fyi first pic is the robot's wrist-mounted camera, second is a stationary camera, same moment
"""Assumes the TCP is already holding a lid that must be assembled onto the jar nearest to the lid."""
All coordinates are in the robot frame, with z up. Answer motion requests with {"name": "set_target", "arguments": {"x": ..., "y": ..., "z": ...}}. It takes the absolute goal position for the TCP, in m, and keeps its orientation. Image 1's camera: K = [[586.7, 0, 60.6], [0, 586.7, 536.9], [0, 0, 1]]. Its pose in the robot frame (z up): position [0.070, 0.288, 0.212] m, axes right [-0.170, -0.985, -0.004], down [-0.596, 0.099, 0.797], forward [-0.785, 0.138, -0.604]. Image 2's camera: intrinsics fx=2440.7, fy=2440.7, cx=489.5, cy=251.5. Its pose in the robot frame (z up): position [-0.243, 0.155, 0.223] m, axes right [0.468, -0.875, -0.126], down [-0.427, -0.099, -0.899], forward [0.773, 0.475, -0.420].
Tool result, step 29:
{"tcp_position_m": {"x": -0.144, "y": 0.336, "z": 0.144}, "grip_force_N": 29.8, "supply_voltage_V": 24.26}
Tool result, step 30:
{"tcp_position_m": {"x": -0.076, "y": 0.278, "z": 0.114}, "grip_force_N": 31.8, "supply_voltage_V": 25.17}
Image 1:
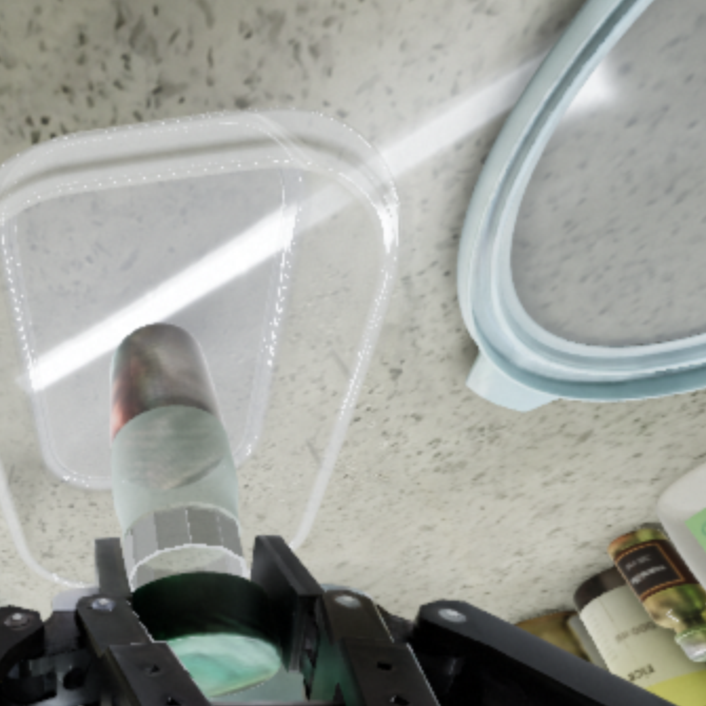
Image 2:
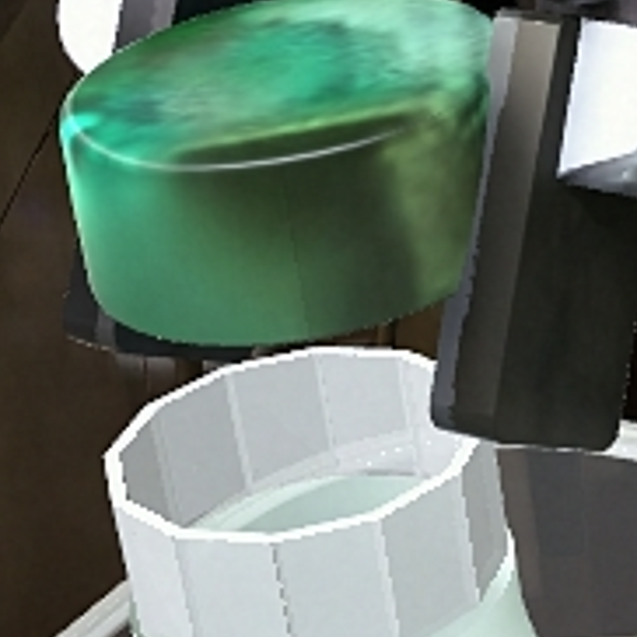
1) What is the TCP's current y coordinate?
0.278 m
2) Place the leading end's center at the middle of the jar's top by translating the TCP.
{"name": "set_target", "arguments": {"x": -0.084, "y": 0.277, "z": 0.098}}
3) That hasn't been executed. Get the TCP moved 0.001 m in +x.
{"name": "set_target", "arguments": {"x": -0.075, "y": 0.278, "z": 0.114}}
